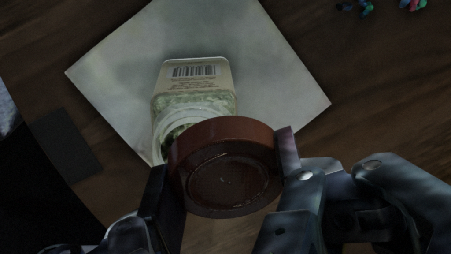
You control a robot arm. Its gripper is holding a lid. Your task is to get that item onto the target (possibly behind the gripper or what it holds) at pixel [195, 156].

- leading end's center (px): [225, 158]
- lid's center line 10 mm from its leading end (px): [228, 178]
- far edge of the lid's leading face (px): [223, 196]
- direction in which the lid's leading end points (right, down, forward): [-0.13, -0.68, 0.73]
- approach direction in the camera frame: [-0.04, -0.35, 0.94]
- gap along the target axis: 28.2 mm
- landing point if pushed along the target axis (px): [222, 132]
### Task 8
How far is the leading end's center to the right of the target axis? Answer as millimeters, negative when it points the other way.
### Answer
12.4
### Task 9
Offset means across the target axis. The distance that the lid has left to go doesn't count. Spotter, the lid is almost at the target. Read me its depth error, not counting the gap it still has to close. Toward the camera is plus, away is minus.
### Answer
+10.7 mm
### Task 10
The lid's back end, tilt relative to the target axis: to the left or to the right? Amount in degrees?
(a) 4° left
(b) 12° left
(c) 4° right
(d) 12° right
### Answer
c
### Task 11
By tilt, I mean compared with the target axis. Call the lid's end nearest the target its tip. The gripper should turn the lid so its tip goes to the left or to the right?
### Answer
So the tip goes to the right.
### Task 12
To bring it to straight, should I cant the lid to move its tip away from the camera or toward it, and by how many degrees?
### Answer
Tip away from the camera, 23°
